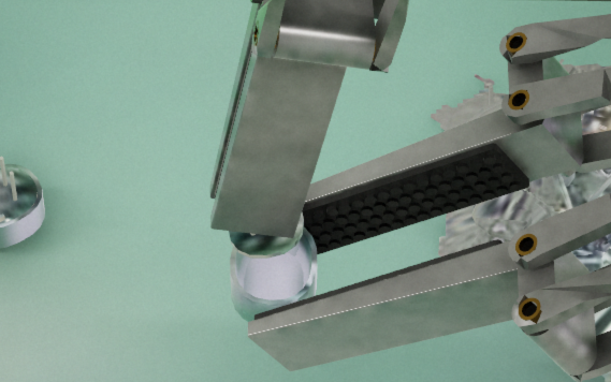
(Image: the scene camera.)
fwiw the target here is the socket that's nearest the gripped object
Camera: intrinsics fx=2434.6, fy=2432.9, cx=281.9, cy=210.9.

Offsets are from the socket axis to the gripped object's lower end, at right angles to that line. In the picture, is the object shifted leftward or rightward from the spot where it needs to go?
It's shifted leftward.
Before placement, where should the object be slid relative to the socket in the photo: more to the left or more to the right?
It should be slid more to the right.
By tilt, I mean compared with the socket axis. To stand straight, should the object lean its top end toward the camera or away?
toward
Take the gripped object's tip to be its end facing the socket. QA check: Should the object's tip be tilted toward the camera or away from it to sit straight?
The tip should be tilted 10.7° away from the camera.
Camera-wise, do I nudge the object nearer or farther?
nearer
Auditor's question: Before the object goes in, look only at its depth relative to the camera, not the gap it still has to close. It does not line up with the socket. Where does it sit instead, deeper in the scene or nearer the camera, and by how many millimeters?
Deeper in the scene, 7.0 mm
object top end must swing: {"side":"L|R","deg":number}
{"side":"R","deg":8.3}
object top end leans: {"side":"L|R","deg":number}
{"side":"L","deg":8.3}
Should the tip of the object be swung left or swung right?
It should be swung left.
